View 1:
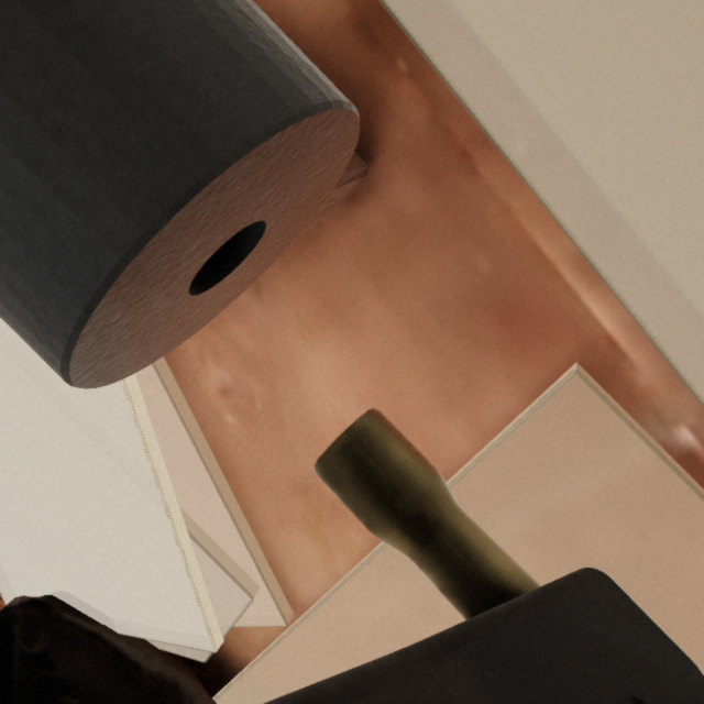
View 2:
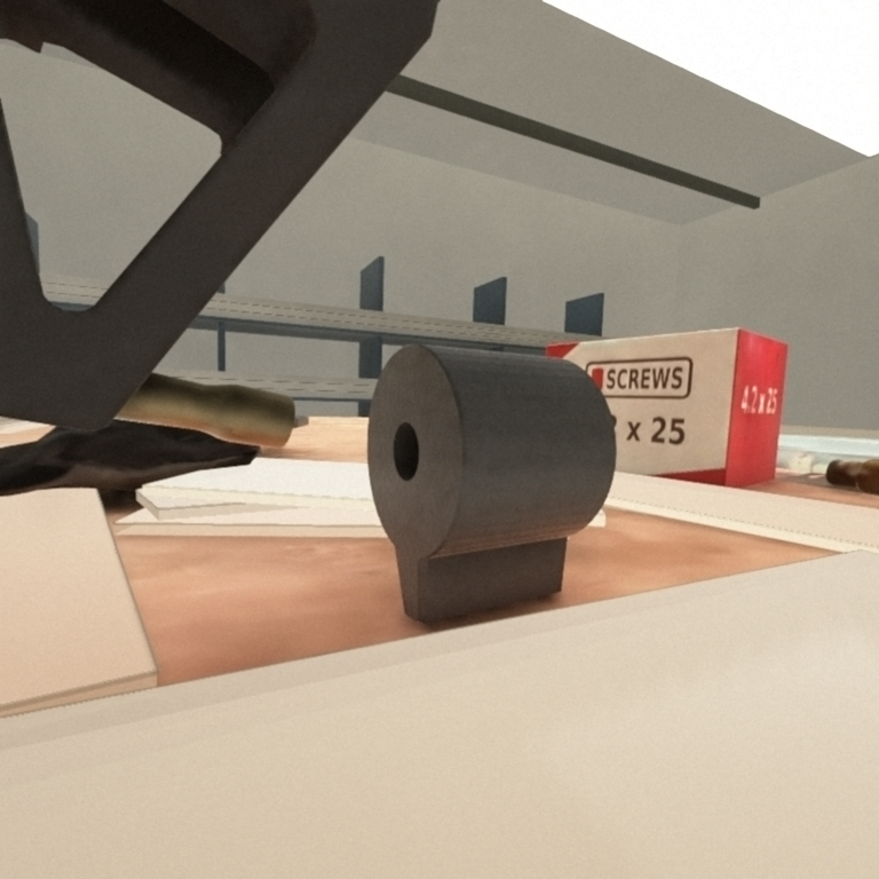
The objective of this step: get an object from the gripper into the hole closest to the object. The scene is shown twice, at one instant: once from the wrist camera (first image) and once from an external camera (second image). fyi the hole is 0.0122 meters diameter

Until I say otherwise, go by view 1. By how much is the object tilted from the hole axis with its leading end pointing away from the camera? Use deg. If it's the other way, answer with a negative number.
+12.8
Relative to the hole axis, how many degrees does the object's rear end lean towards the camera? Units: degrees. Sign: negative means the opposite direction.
+12.8
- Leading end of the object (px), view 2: (285, 422)
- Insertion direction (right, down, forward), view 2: [0.86, -0.01, 0.50]
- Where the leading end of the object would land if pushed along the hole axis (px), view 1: (191, 282)
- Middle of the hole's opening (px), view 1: (228, 258)
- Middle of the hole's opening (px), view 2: (405, 451)
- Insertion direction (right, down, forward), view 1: [-0.70, -0.71, -0.02]
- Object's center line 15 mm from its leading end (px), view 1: (440, 537)
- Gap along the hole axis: 24.0 mm
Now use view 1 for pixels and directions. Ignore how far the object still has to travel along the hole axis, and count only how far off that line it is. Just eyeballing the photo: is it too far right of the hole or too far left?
It's too far left.
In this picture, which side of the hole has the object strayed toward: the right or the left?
It has strayed toward the left.
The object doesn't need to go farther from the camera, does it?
Yes, it does.
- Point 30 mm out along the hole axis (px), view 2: (253, 456)
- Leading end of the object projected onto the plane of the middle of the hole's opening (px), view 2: (402, 422)
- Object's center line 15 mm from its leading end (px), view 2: (198, 406)
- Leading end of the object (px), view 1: (342, 436)
